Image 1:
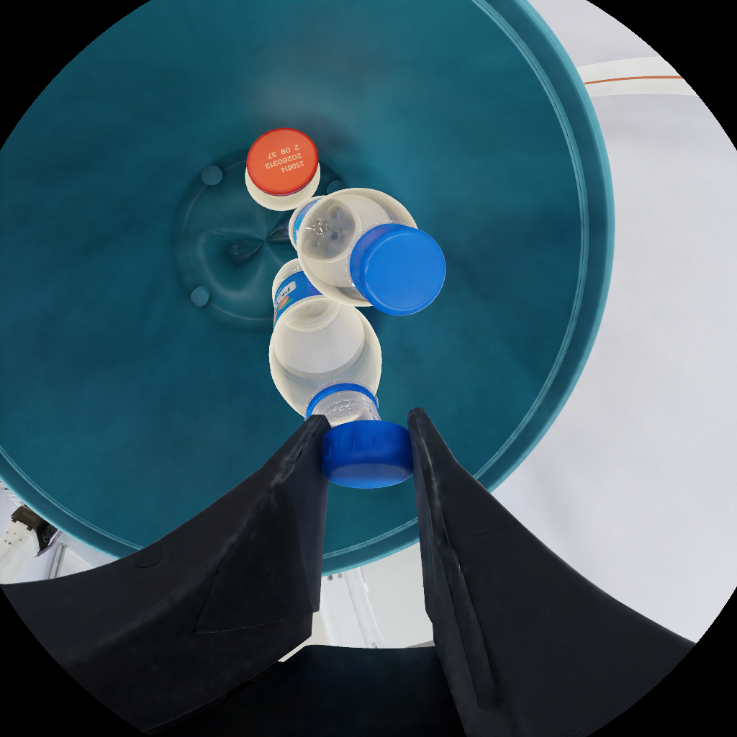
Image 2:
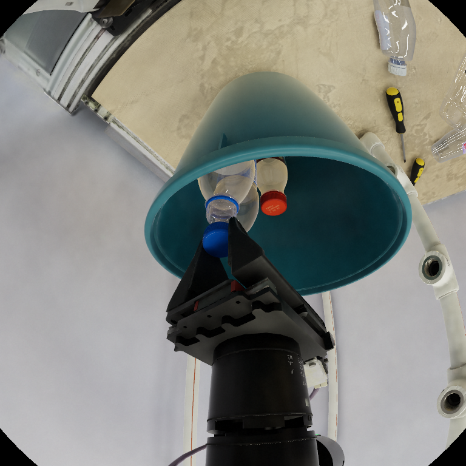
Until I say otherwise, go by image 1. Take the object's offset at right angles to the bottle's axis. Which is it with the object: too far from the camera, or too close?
Too close to the camera, 6.7 mm.
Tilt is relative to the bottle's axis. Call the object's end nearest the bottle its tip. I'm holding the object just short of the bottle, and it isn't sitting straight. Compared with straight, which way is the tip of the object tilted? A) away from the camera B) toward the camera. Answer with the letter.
B
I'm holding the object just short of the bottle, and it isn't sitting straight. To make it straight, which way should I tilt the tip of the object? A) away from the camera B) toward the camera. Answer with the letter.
A
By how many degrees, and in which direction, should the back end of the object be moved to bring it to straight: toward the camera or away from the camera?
15.4°, toward the camera
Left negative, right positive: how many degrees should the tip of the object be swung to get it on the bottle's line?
-17.3°
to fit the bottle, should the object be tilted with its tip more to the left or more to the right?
left
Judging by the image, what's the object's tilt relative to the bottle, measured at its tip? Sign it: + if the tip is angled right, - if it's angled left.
17.3°
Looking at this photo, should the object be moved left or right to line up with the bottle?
It should be moved left.
